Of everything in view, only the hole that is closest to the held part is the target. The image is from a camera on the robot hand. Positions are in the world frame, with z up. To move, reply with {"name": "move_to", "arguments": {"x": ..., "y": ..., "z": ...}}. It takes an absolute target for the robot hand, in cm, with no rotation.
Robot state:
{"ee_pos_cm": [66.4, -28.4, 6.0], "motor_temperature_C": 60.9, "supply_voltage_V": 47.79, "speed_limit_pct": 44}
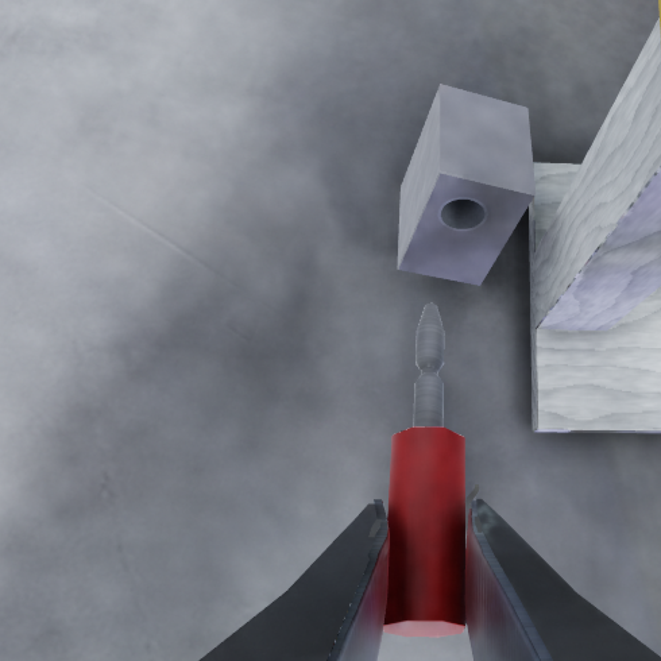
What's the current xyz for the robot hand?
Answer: [66.4, -28.4, 6.0]
